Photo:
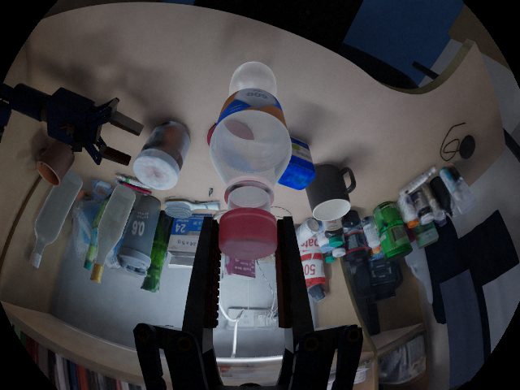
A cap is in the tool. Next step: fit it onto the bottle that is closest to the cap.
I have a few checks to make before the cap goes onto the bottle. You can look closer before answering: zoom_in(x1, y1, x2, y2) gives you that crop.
zoom_in(200, 170, 310, 280)
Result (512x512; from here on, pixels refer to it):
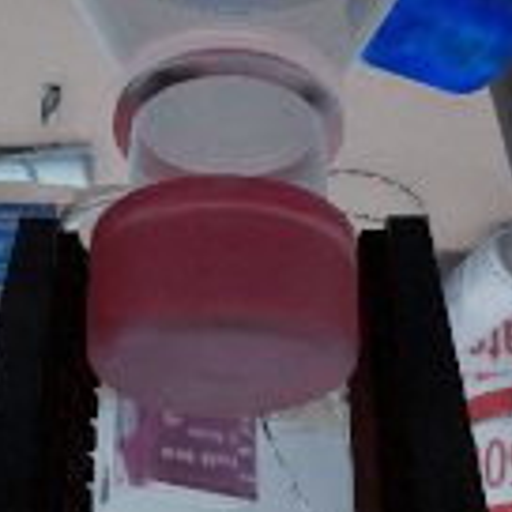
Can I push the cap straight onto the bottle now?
Not yet. Shift the cap 5 mm to the far side. Then push it straight on.
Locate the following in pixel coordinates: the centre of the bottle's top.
[226, 229]
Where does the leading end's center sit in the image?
[223, 246]
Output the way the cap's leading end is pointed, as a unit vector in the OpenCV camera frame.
[-0.02, -0.79, 0.62]
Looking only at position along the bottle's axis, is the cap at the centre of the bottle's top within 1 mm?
no
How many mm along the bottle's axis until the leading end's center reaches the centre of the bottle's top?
5 mm
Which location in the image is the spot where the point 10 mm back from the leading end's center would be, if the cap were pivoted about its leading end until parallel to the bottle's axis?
[222, 322]
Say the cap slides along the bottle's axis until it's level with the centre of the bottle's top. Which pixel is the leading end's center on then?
[224, 209]
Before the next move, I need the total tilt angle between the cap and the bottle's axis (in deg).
1°
